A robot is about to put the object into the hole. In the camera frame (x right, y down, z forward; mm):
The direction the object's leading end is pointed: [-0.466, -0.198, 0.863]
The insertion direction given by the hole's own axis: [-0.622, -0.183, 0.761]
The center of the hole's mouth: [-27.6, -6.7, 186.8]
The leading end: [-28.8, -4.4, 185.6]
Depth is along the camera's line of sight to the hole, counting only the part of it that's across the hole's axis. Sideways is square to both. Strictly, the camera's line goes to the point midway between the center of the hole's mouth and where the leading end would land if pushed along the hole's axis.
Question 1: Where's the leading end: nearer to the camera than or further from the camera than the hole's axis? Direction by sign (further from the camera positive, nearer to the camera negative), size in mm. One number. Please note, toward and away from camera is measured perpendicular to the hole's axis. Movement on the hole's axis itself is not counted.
-1

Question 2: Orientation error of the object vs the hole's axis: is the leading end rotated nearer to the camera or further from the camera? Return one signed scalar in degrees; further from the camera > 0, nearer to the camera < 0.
10

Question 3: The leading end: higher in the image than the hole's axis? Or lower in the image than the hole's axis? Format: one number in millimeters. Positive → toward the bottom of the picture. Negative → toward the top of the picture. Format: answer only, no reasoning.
3

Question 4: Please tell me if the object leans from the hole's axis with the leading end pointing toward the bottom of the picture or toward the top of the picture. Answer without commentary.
up
